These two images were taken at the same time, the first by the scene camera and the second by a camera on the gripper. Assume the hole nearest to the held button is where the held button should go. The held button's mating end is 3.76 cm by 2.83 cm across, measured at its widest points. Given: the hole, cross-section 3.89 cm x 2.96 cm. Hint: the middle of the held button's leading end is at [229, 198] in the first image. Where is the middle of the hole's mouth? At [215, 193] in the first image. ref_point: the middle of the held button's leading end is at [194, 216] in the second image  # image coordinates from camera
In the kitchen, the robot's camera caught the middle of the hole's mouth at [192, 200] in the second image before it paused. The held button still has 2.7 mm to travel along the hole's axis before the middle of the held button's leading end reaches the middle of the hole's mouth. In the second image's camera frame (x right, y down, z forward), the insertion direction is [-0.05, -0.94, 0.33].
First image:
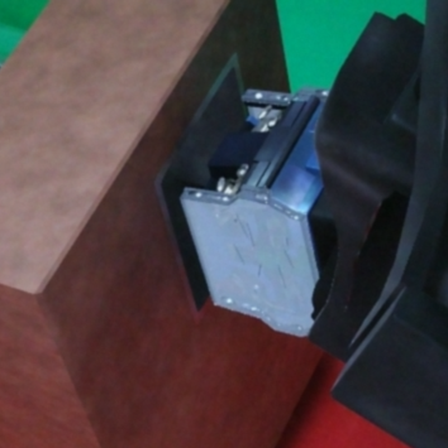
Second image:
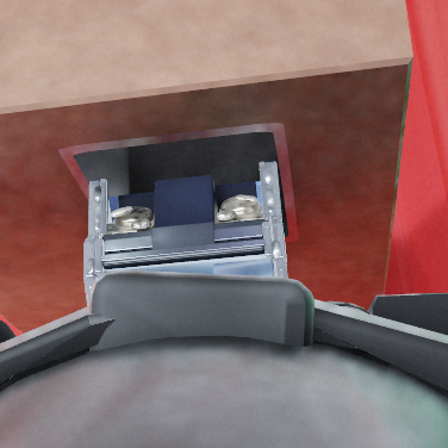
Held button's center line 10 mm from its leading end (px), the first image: [278, 208]
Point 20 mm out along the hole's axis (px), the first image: [314, 219]
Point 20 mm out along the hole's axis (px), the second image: [198, 315]
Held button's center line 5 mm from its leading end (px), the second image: [196, 244]
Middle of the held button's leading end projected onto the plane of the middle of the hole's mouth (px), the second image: [194, 201]
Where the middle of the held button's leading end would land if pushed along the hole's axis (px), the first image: [216, 194]

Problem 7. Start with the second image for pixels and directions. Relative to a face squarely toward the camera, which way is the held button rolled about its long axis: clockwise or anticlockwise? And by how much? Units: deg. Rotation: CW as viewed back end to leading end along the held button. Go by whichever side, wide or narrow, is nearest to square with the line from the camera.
6 deg anticlockwise

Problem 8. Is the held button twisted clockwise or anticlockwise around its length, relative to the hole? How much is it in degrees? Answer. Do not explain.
2 deg clockwise

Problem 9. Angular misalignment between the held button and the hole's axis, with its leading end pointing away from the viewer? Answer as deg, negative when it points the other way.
4

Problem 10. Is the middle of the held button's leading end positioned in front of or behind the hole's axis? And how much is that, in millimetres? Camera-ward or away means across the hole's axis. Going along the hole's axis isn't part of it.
0.5 mm behind

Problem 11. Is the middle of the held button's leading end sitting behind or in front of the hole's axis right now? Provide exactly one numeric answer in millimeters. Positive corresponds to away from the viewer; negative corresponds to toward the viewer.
0.5

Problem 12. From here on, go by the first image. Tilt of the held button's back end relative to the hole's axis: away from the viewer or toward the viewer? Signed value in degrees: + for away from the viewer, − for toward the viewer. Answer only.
-2
